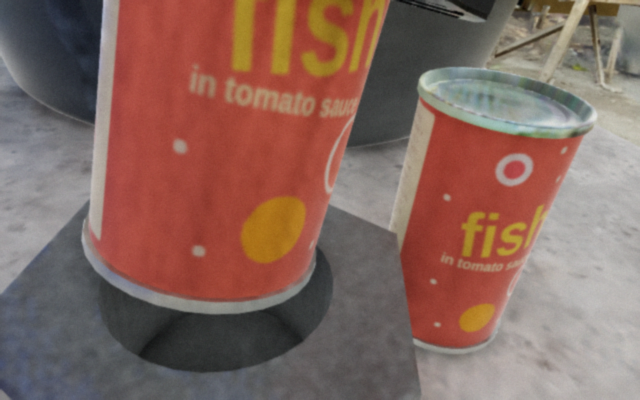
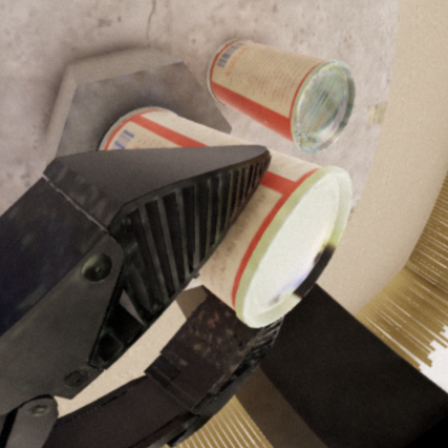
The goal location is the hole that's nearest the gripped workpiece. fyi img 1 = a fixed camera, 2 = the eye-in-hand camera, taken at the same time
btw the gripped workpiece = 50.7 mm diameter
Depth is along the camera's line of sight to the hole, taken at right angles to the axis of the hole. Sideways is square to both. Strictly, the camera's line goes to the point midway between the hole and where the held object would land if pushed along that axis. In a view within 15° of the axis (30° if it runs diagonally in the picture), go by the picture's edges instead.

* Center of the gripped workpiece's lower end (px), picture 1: (206, 241)
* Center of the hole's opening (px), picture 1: (222, 275)
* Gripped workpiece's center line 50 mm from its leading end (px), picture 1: (250, 13)
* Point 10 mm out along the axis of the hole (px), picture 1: (221, 241)
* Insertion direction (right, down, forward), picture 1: [-0.10, 0.84, 0.54]
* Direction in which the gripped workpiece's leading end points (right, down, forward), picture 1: [-0.26, 0.88, 0.39]
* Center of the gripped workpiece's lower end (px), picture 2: (146, 158)
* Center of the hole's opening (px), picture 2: (146, 157)
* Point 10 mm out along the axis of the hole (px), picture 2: (153, 166)
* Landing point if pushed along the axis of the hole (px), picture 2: (141, 151)
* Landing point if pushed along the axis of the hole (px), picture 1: (208, 266)
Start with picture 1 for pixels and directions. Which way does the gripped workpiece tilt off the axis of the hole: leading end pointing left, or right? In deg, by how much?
Left, 11°
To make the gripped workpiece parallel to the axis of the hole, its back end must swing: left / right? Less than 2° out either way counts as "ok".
Left
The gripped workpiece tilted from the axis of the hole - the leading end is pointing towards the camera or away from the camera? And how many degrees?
Towards, 7°
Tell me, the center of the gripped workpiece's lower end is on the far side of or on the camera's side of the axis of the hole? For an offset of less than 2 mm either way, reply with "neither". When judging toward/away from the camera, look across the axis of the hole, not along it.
Far side
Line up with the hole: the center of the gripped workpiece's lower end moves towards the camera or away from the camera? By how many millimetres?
Towards, 3.3 mm
